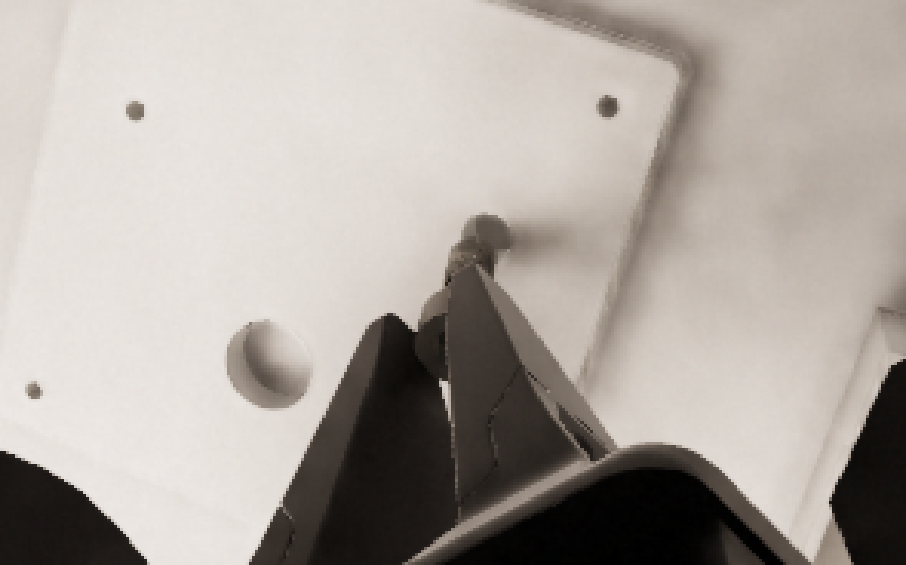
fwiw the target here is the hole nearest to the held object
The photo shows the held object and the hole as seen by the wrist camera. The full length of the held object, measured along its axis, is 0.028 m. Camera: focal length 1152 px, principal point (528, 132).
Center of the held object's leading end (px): (473, 256)
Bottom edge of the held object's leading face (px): (474, 277)
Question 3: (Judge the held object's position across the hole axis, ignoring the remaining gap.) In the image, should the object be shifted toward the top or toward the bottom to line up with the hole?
Toward the top
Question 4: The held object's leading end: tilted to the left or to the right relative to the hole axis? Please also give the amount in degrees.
Can't tell exactly from this view: probably between 41° left and 3° right. I'd look again from closer, or from another side.
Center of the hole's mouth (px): (486, 238)
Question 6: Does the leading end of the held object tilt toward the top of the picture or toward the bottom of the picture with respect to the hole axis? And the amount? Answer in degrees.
Can't tell exactly from this view: somewhere between 35° up and 9° down. I'd look again from closer, or from another side.
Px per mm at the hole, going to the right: 5.6
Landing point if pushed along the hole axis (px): (479, 250)
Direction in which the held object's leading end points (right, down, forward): [0.05, -0.39, 0.92]
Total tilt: 17°
